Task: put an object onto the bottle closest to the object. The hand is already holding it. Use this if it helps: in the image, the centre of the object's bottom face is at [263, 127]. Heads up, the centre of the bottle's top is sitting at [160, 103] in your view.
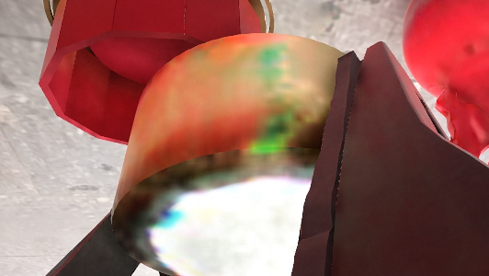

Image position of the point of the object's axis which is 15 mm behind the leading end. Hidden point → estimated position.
[266, 196]
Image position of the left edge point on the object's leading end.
[138, 123]
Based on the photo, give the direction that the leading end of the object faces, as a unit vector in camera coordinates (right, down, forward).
[-0.09, -0.77, 0.63]
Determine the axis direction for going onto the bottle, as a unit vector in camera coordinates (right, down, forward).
[-0.09, -0.87, 0.48]
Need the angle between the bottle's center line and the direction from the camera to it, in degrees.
58
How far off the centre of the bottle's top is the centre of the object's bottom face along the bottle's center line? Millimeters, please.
5.8 mm
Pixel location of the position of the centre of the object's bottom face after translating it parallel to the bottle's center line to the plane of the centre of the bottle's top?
[261, 101]
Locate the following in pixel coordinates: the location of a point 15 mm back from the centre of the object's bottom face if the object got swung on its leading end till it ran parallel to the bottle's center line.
[268, 202]
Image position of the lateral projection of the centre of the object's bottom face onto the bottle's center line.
[158, 129]
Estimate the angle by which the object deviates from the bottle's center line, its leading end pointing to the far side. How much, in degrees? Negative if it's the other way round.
10
